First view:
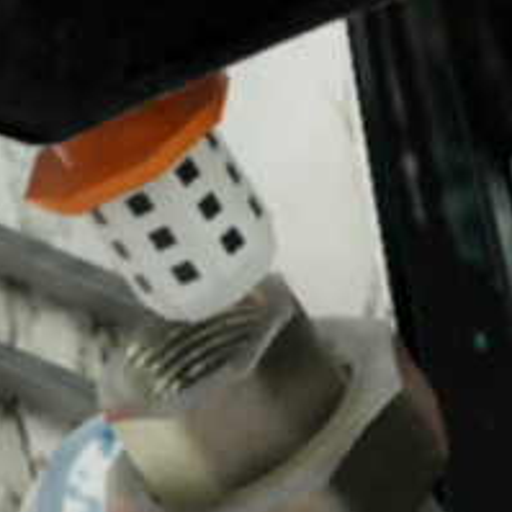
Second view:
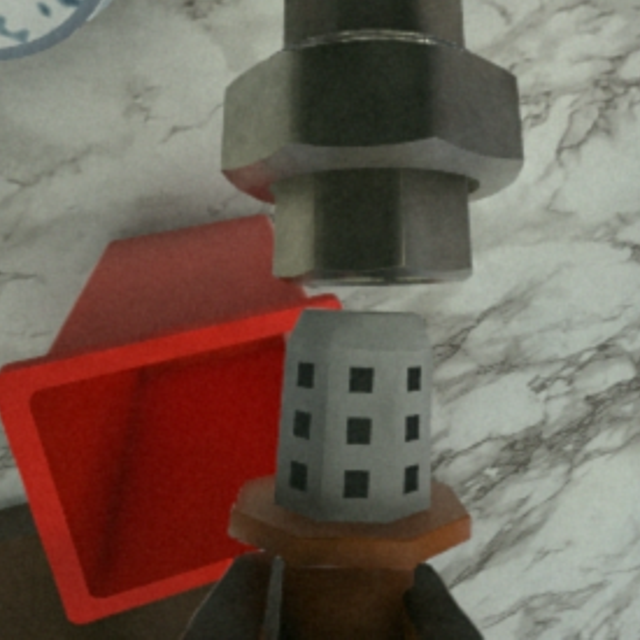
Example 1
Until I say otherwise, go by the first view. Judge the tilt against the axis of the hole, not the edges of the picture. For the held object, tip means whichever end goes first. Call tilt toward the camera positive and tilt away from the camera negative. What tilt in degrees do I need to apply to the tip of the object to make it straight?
-4°
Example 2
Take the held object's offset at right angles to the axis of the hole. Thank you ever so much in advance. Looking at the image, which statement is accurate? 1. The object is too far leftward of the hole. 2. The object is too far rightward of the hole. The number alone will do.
2
